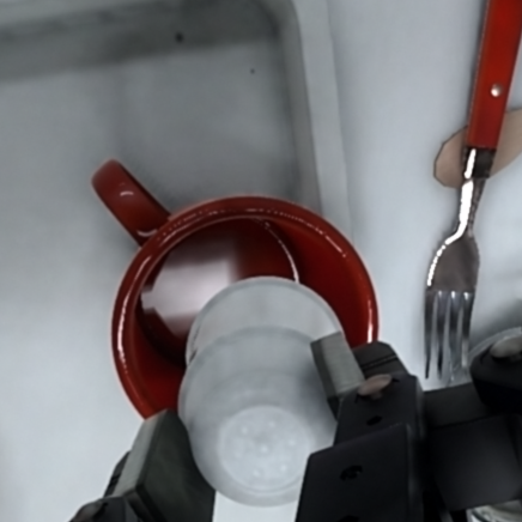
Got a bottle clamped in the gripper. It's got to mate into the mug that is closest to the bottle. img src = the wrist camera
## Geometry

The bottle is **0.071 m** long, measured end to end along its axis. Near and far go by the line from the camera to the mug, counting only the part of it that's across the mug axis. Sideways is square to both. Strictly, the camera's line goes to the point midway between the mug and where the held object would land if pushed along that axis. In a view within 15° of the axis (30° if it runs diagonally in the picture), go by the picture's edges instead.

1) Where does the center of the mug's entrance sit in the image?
(251, 340)
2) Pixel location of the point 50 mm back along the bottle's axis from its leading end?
(265, 414)
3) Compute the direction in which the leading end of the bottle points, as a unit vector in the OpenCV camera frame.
[-0.01, -0.35, 0.94]
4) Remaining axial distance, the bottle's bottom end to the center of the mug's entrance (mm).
36.8 mm
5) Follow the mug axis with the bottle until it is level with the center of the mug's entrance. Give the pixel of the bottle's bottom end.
(248, 324)
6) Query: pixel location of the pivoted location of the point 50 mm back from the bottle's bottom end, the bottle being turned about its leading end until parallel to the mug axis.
(304, 423)
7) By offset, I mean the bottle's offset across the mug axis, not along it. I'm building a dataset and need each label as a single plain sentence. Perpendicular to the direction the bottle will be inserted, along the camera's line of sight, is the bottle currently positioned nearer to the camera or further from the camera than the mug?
It is positioned nearer to the camera.
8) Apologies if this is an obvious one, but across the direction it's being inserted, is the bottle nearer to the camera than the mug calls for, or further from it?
nearer
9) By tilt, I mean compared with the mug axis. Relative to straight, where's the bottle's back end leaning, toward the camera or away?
It's leaning toward the camera.
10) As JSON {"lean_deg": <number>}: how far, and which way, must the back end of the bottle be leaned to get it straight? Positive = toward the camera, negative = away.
{"lean_deg": -7}
